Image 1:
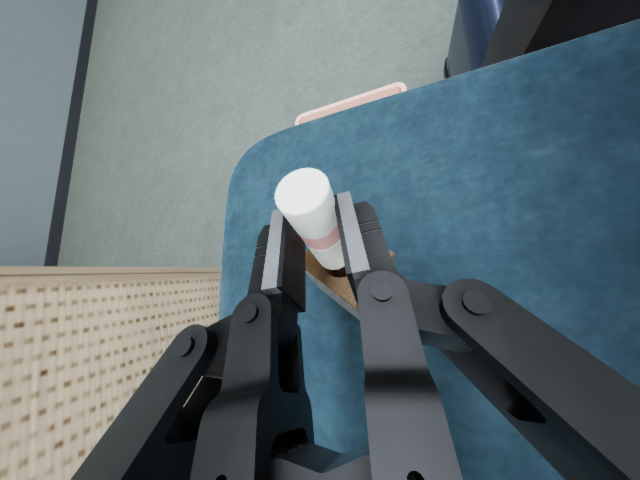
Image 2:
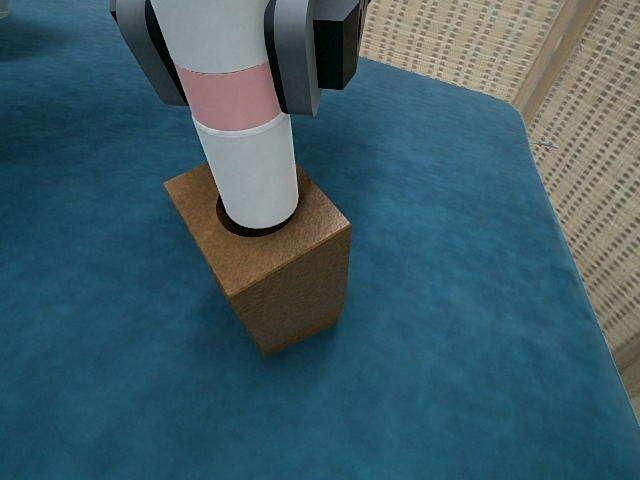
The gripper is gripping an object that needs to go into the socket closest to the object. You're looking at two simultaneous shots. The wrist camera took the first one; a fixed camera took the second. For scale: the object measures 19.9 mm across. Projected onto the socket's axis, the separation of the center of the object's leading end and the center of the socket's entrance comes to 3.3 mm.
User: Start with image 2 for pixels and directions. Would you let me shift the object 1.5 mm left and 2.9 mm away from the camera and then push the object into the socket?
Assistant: Not yet. Tilt the object's back end 4.3 degrees toward the camera, pivoting on its leading end. Then make that move, and slide it straight in.

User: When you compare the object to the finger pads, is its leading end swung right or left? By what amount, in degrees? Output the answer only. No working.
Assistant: left, 0.1 degrees
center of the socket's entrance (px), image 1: [340, 258]
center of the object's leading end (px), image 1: [334, 254]
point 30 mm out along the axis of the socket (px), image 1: [328, 232]
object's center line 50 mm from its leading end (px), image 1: [309, 205]
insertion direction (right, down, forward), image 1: [0.26, 0.49, 0.83]
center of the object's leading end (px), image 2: [262, 201]
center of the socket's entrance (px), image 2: [257, 202]
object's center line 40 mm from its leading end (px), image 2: [227, 51]
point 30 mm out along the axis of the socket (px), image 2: [231, 115]
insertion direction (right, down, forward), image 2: [0.03, 0.52, 0.85]
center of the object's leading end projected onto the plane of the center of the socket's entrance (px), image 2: [264, 209]
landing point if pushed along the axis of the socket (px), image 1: [335, 256]

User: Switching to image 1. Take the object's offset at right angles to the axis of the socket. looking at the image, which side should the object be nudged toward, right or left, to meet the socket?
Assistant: right

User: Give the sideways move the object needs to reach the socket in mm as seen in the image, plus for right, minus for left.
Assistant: +2.1 mm
